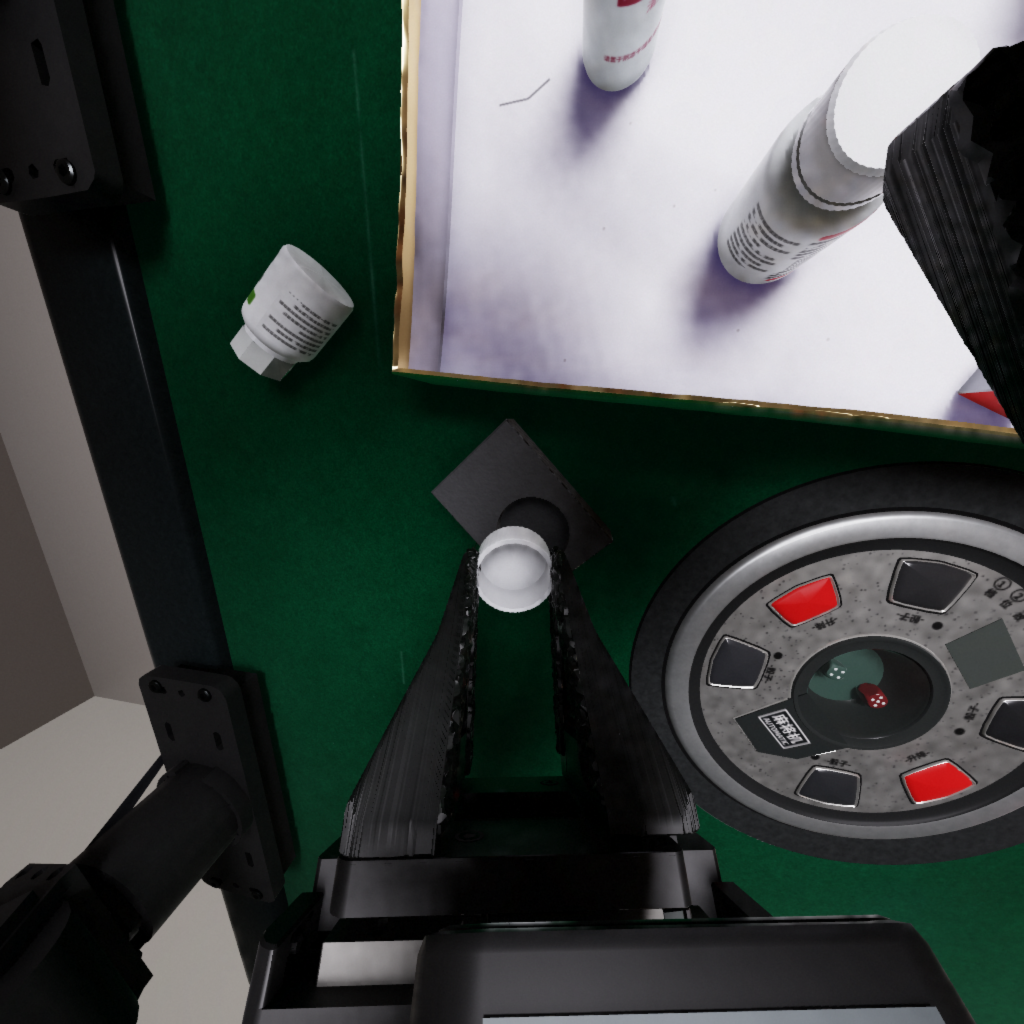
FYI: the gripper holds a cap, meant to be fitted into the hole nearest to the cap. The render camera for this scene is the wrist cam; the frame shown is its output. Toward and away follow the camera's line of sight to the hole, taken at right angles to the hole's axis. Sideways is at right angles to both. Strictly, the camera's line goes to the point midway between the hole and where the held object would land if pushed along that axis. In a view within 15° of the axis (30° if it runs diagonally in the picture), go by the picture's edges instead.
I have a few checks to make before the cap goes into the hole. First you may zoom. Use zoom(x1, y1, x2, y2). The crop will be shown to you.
zoom(470, 480, 620, 630)
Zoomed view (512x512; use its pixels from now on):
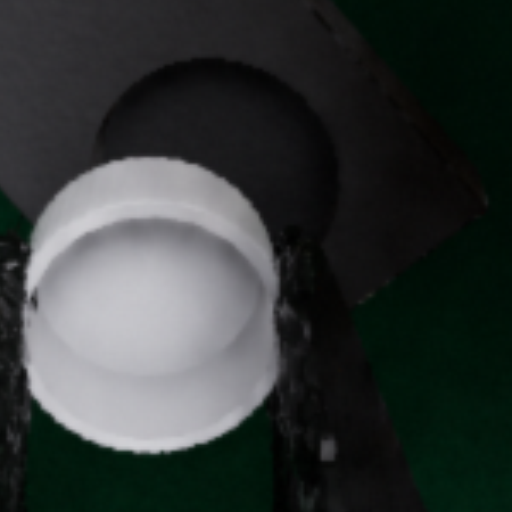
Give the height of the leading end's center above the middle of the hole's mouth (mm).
29.2
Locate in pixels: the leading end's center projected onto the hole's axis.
(181, 255)
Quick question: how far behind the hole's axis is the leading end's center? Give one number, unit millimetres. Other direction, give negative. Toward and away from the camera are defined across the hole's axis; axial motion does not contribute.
3.4
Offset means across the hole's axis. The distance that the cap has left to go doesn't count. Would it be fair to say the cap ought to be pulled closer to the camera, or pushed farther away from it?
pulled
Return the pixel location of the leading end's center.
(149, 270)
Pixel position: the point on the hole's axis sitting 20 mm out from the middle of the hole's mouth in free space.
(192, 229)
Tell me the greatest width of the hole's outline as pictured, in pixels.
252
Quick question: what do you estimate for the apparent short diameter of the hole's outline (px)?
236
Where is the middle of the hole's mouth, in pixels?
(212, 181)
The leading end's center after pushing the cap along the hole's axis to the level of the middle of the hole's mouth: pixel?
(185, 194)
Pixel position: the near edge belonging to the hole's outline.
(262, 69)
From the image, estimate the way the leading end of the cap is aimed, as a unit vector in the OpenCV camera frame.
[0.00, -0.30, 0.95]
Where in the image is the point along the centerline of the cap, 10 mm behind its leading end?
(150, 308)
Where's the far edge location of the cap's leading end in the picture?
(104, 372)
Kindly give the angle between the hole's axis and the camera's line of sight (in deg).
19
